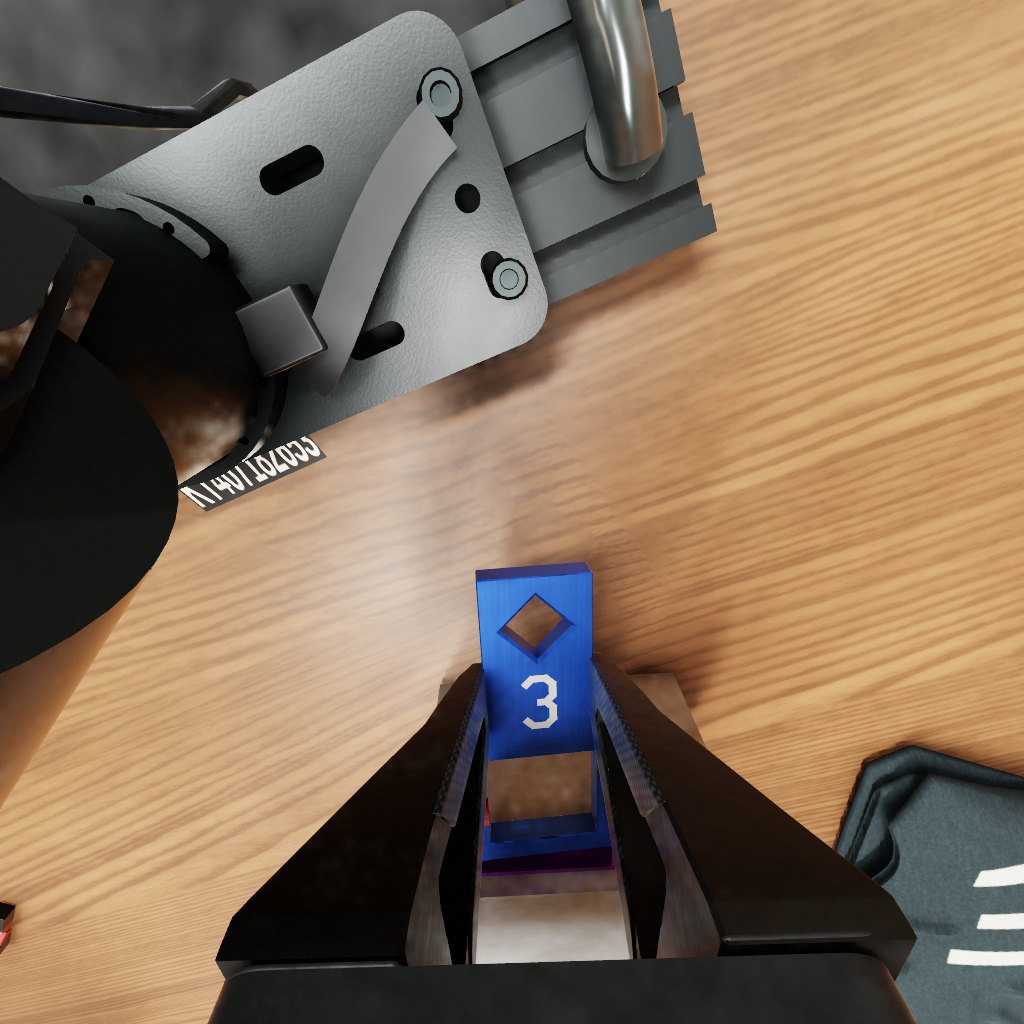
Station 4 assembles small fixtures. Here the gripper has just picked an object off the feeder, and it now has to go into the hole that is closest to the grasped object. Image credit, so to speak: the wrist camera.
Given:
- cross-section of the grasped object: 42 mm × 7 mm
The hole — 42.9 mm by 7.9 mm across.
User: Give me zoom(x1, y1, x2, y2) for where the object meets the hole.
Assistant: zoom(310, 540, 720, 950)
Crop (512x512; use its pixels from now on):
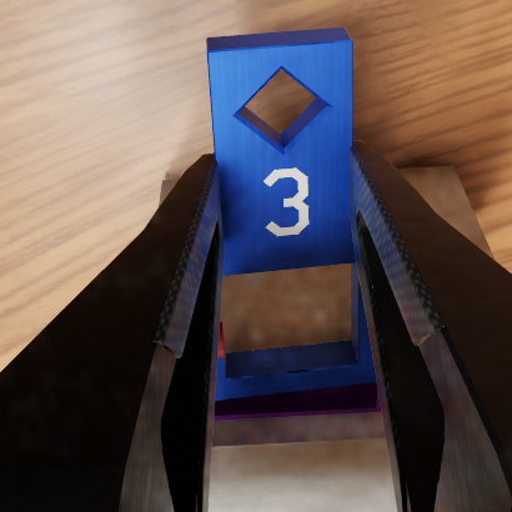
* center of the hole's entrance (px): (290, 394)
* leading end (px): (291, 378)
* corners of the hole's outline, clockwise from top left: (200, 381), (378, 372), (385, 407), (199, 416)
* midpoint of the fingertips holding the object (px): (283, 178)
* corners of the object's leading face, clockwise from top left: (201, 374), (375, 355), (383, 382), (201, 402)
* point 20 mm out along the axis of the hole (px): (289, 337)
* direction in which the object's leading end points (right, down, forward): [0.05, 0.96, 0.29]
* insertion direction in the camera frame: [0.04, 0.91, 0.42]
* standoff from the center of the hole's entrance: 5 mm
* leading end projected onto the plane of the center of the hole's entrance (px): (291, 391)
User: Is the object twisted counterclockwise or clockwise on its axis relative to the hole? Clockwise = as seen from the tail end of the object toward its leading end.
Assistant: counterclockwise
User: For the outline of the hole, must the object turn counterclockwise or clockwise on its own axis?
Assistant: clockwise
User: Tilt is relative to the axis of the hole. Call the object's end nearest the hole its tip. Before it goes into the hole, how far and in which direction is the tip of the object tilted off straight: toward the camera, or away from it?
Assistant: 8° toward the camera
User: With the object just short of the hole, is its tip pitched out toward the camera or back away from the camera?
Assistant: Out toward the camera
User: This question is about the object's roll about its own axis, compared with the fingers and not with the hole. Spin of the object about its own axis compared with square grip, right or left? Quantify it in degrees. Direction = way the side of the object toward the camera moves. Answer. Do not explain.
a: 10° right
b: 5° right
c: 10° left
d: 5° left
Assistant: b
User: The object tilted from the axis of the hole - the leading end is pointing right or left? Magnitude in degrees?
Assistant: 1° right
